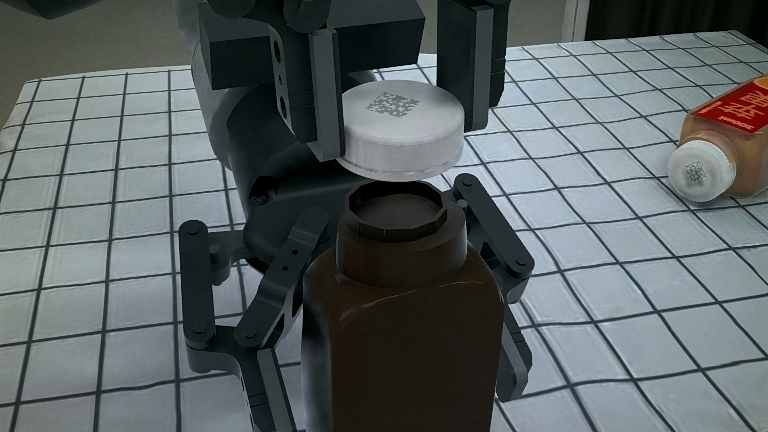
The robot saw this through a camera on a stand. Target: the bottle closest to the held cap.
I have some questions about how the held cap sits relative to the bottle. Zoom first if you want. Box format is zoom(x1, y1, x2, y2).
zoom(280, 40, 540, 300)
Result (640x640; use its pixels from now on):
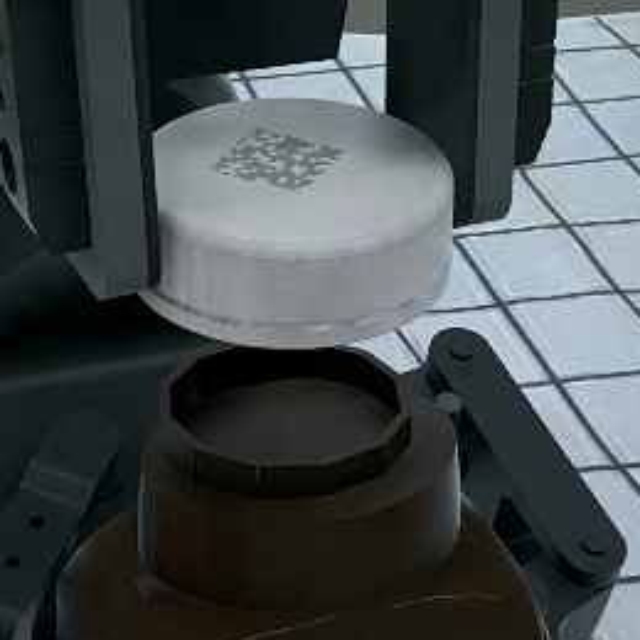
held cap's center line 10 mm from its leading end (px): [290, 188]
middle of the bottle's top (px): [284, 397]

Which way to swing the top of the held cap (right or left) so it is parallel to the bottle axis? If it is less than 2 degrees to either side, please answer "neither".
neither

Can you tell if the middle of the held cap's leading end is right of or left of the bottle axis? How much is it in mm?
0.5 mm right
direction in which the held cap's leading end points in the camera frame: [-0.01, 0.81, 0.58]
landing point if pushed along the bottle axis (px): [287, 427]

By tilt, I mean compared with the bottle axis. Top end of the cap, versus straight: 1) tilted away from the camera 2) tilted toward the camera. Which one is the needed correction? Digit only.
1

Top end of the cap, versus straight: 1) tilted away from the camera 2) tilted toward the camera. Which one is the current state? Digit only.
2
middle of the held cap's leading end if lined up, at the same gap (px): [285, 234]
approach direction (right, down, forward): [0.00, 0.85, 0.53]

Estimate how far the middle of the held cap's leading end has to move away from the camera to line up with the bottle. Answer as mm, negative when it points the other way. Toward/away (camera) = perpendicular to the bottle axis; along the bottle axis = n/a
+7.4
